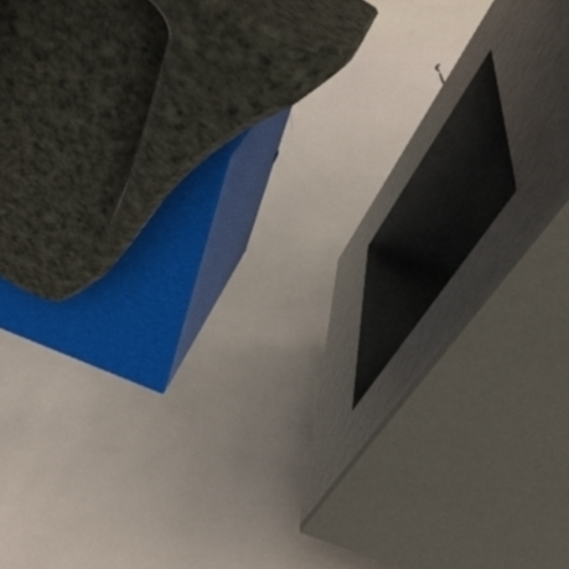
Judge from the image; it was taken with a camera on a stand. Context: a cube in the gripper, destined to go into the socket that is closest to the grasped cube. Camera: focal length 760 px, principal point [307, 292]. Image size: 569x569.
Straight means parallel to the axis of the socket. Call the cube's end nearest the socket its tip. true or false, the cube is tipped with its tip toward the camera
true

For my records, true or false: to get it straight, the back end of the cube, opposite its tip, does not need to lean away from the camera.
True

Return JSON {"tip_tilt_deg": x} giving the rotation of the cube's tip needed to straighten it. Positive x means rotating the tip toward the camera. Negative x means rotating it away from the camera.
{"tip_tilt_deg": -10}

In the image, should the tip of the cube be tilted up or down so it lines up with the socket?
down

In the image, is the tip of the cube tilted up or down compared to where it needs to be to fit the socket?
up

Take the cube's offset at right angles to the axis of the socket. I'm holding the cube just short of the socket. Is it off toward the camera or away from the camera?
It's off away from the camera.

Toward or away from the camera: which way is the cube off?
Away from the camera

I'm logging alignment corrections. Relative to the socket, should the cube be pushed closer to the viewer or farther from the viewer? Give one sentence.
It should be pushed closer to the viewer.

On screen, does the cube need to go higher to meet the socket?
Yes

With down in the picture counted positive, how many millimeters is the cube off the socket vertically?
12 mm

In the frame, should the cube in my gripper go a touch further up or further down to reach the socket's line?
up
